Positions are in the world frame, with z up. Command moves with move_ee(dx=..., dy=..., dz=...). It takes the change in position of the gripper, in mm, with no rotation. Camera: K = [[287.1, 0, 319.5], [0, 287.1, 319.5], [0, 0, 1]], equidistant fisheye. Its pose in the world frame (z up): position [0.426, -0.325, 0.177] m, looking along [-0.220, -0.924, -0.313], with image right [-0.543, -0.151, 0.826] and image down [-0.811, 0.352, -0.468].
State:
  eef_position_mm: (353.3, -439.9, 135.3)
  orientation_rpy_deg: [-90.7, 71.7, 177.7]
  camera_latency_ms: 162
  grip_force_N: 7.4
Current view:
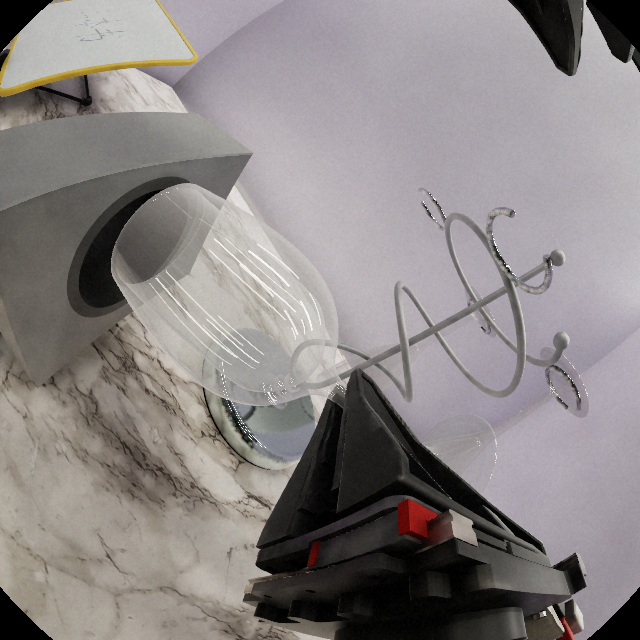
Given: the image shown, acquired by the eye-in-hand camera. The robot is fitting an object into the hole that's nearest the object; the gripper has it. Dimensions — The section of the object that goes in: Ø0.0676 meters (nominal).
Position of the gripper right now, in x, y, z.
(353.3, -439.9, 135.3)
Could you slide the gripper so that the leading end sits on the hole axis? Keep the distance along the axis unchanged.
move_ee(dx=-3.6, dy=3.8, dz=-12.4)
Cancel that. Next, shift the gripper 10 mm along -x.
move_ee(dx=-10.0, dy=0.0, dz=0.0)
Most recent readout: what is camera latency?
162 ms
